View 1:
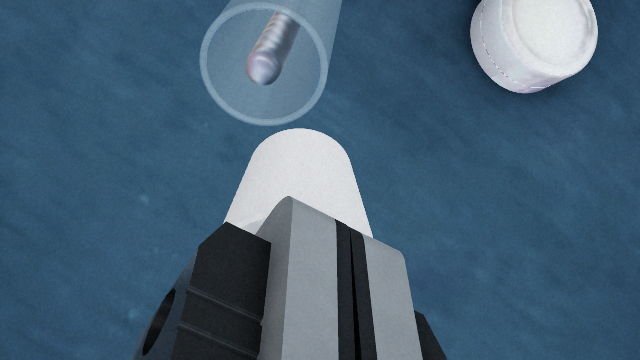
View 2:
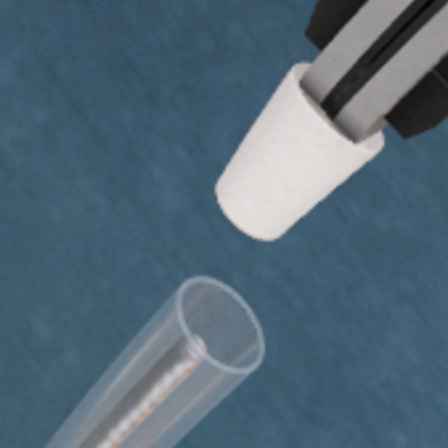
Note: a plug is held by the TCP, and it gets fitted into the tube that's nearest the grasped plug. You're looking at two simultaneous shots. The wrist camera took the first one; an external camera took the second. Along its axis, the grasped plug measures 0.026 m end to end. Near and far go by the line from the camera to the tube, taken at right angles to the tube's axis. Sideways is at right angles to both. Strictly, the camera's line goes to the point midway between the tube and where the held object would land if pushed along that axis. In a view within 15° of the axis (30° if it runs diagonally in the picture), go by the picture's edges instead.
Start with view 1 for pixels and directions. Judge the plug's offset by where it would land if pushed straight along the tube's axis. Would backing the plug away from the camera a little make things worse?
Yes

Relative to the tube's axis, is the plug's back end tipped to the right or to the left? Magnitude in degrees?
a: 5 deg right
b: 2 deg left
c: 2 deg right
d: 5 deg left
a

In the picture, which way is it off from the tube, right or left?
right

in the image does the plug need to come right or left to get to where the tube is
left

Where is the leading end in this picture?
(300, 171)

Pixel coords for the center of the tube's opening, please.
(262, 67)

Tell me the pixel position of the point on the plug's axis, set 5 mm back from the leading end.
(299, 190)

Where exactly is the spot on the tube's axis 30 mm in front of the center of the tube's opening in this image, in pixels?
(228, 147)

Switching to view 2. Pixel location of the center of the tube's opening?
(222, 322)

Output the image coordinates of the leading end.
(247, 210)

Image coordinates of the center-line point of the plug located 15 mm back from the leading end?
(298, 150)

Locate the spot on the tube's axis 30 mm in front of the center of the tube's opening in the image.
(327, 223)

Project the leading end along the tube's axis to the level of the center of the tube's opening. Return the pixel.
(193, 266)

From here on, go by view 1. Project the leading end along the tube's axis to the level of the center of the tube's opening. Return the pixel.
(309, 125)
